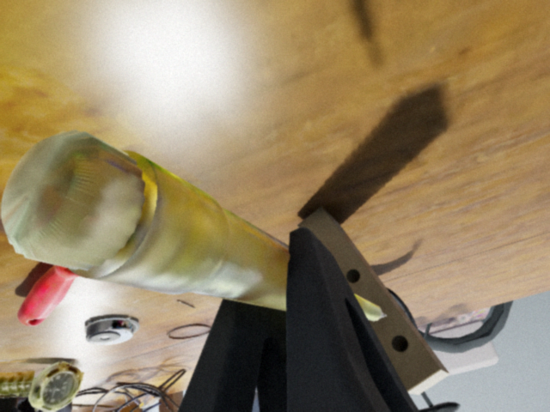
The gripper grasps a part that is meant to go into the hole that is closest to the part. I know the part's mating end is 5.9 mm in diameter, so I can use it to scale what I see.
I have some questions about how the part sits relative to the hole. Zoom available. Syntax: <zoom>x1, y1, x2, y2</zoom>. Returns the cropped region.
<zoom>350, 270, 450, 370</zoom>
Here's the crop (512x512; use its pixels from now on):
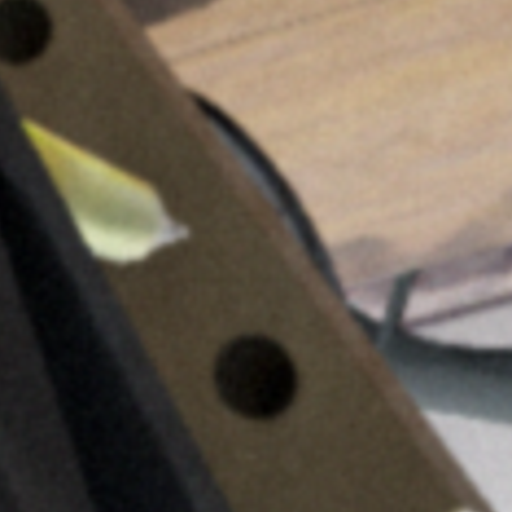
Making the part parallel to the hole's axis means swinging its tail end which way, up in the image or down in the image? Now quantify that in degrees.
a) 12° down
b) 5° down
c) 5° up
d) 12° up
c
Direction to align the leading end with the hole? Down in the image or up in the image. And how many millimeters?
down, 6.1 mm
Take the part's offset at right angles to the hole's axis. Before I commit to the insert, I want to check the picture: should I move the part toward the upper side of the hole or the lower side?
Move it toward the lower side in the picture.
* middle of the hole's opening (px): (254, 376)
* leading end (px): (171, 236)
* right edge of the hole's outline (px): (296, 373)
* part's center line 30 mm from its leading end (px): (68, 197)
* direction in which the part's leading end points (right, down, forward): [0.45, 0.31, 0.84]
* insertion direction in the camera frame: [0.46, 0.39, 0.79]
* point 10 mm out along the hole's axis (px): (228, 361)
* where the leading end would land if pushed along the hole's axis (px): (264, 302)
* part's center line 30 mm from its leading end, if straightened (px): (55, 155)
